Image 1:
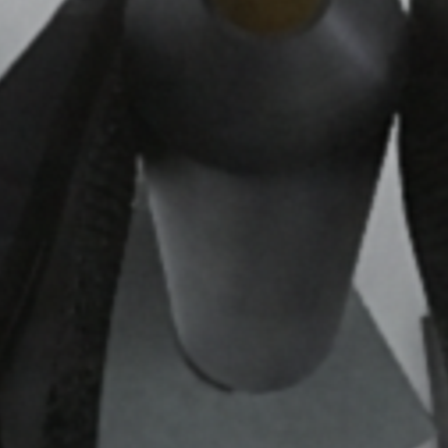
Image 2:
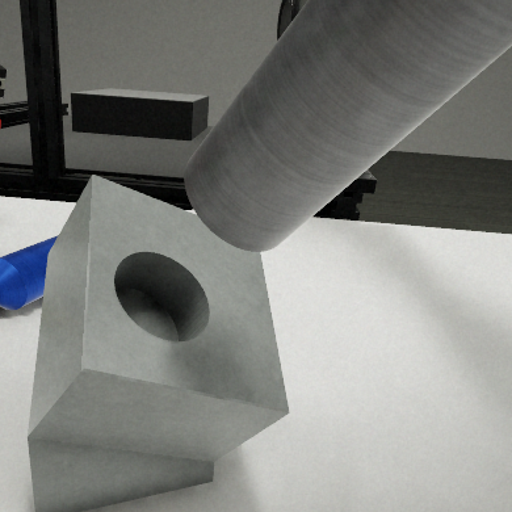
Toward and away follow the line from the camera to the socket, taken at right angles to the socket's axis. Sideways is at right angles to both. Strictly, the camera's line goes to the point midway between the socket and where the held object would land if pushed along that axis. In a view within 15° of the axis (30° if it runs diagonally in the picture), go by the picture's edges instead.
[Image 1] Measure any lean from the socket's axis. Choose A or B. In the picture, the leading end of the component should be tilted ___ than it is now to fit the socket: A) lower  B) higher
B

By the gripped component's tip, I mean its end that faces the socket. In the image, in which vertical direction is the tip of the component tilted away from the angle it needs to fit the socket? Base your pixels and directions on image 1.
Down

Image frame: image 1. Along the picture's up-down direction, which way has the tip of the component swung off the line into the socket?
Downward

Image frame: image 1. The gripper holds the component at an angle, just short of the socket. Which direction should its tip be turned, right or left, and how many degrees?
Left, 2.0 degrees

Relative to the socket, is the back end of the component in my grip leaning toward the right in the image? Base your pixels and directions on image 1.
No

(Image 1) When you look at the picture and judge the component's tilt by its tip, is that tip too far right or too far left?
The tip is too far right.

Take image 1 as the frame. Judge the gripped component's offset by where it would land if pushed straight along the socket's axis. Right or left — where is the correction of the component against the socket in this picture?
Left

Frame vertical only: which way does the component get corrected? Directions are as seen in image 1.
Toward the top

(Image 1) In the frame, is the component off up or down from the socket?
down
